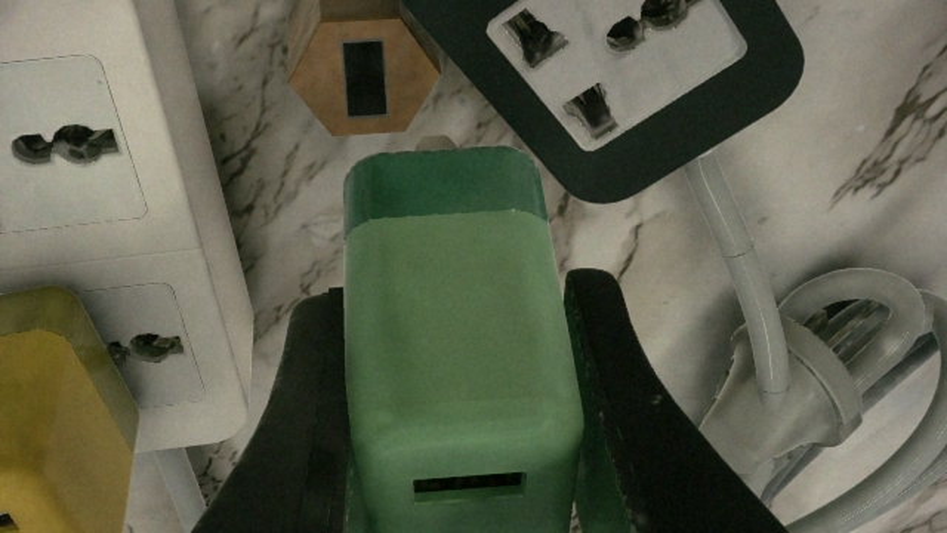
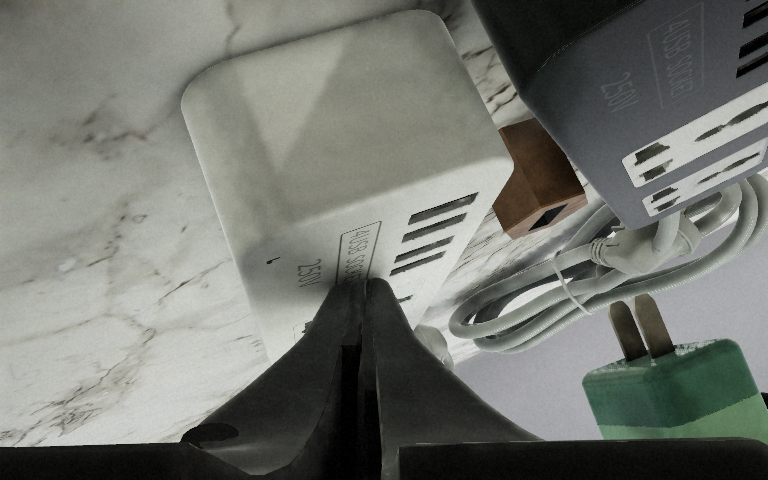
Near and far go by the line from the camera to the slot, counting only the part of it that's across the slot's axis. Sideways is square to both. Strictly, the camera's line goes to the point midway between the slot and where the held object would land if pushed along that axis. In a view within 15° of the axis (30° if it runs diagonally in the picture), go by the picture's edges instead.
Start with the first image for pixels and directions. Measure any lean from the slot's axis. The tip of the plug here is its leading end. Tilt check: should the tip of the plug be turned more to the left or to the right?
left
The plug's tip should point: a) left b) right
a
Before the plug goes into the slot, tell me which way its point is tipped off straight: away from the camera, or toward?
Toward
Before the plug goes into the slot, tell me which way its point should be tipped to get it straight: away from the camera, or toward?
Away
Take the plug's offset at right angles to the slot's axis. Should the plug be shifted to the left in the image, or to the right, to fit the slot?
It should be shifted to the left.
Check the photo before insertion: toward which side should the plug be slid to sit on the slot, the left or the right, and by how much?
The left, 9.9 mm
